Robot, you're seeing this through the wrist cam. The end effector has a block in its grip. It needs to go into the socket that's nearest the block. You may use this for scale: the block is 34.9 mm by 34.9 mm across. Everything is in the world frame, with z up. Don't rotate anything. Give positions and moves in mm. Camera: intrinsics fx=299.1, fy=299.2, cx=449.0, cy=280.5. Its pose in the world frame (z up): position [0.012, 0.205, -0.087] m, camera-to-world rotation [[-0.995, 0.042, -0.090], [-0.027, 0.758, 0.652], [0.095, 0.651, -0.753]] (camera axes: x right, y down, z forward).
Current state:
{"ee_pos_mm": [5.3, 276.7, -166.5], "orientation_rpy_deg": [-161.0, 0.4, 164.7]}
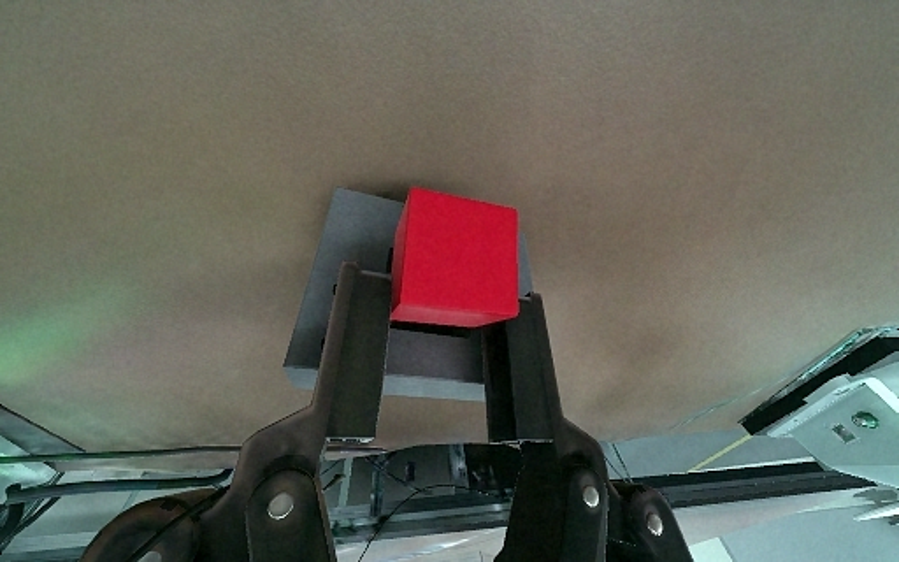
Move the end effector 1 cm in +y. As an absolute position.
[5.3, 286.7, -166.5]
